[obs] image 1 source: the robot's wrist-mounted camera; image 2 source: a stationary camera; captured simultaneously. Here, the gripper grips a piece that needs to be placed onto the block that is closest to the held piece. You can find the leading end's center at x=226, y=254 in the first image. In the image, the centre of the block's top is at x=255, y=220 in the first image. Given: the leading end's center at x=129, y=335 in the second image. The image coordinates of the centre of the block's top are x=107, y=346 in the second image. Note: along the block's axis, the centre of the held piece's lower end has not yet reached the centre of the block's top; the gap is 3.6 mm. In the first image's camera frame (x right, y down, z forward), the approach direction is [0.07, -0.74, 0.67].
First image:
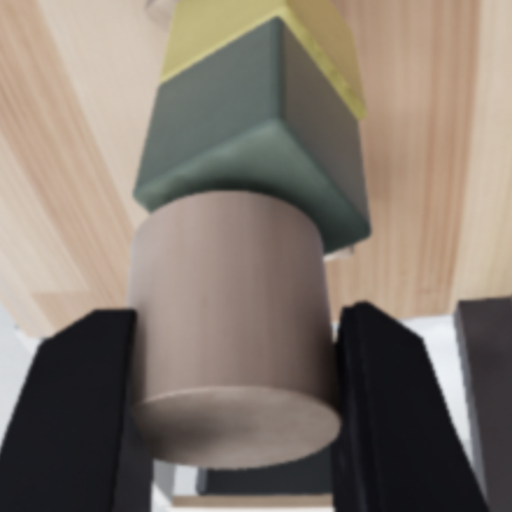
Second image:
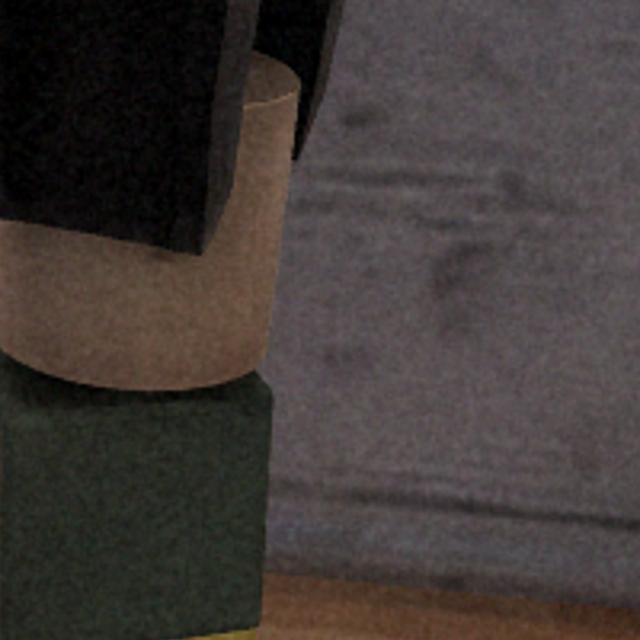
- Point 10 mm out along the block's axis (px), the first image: x=253, y=275
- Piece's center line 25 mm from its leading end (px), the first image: x=229, y=410
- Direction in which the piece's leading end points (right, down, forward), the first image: [0.00, -0.76, 0.65]
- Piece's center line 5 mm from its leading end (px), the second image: x=133, y=289
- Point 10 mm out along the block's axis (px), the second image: x=111, y=257
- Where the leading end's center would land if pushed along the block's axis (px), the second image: x=128, y=368
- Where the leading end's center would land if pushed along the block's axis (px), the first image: x=227, y=235
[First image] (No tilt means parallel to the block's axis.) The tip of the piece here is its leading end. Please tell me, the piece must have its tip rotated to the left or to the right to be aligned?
To the right.
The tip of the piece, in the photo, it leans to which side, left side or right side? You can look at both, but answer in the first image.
left
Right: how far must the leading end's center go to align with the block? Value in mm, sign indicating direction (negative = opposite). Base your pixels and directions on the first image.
+4.0
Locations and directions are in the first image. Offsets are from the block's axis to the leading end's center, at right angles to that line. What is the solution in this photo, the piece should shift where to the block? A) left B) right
B
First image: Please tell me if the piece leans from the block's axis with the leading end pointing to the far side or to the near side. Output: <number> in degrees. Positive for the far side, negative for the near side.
-1
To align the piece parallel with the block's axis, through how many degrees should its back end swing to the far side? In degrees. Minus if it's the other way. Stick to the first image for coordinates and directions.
-1
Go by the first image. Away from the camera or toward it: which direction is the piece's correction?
Toward the camera.
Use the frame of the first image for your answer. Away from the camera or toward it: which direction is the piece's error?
Away from the camera.
